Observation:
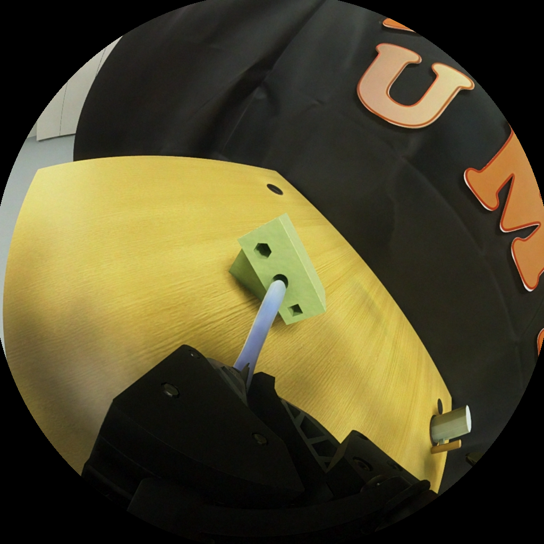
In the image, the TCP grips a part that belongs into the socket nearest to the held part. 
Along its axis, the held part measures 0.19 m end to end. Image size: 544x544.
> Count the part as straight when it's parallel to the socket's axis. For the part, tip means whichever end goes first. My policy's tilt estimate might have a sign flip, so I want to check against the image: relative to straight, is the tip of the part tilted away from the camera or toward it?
The tip is tilted toward the camera.
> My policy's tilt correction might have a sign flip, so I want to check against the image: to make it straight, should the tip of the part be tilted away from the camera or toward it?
The tip should be tilted away from the camera.
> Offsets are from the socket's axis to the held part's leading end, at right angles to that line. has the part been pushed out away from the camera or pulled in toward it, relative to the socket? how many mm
pulled in toward the camera, 2.4 mm
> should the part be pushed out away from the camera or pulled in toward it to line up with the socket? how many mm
pushed out away from the camera, 2.4 mm
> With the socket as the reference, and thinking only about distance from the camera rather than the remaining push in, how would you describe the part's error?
Closer to the camera than the target
